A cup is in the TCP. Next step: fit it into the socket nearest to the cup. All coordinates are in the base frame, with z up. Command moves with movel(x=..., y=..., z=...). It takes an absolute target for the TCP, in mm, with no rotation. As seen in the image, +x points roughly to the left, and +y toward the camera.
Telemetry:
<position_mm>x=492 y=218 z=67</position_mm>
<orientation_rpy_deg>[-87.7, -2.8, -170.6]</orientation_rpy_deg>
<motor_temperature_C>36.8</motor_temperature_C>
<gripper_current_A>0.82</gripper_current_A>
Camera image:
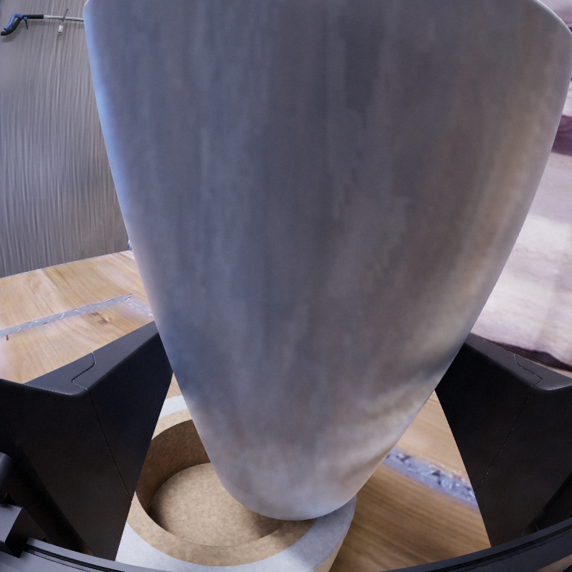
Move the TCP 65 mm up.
movel(x=492, y=218, z=132)
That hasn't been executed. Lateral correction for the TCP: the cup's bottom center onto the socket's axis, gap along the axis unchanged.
movel(x=522, y=231, z=67)
